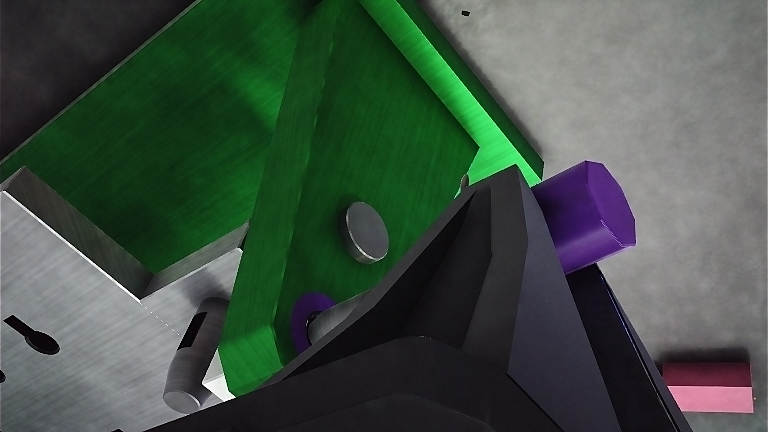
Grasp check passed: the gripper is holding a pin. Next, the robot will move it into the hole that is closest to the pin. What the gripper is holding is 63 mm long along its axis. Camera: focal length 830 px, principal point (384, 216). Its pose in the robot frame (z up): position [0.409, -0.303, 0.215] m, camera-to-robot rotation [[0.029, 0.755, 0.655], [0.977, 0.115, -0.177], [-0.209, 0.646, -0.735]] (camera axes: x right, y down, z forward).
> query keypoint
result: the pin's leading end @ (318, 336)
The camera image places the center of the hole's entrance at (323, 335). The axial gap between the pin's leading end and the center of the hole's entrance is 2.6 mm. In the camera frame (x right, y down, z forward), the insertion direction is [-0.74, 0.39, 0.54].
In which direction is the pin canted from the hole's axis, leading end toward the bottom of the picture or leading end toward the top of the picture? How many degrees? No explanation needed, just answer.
0°
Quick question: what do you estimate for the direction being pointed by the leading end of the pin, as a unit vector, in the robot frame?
[0.63, -0.78, 0.02]
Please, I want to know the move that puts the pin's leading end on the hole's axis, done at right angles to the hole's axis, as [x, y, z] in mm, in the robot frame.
[2.3, 1.8, -3.7]
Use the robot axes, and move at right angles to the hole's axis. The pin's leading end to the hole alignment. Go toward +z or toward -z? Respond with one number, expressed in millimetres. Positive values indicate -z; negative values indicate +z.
+3.7
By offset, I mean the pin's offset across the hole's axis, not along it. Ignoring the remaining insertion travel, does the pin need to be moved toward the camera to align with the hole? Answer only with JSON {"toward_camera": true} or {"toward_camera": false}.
{"toward_camera": false}
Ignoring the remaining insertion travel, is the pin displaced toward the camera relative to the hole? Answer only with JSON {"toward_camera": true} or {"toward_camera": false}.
{"toward_camera": true}
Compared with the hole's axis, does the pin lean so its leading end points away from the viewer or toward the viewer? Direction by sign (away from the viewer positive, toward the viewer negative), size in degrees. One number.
0
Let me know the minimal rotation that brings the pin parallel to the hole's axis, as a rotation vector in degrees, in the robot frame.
[0, 0, 0]
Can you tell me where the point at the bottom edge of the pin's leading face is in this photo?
(325, 352)
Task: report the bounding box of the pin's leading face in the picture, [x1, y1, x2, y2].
[305, 320, 330, 353]
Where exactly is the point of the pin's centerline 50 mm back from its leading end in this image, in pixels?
(539, 235)
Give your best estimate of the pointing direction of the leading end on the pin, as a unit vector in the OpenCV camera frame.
[-0.75, 0.40, 0.54]
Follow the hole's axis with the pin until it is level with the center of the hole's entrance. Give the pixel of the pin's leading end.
(308, 341)
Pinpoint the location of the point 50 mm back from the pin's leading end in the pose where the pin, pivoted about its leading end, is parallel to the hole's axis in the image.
(539, 237)
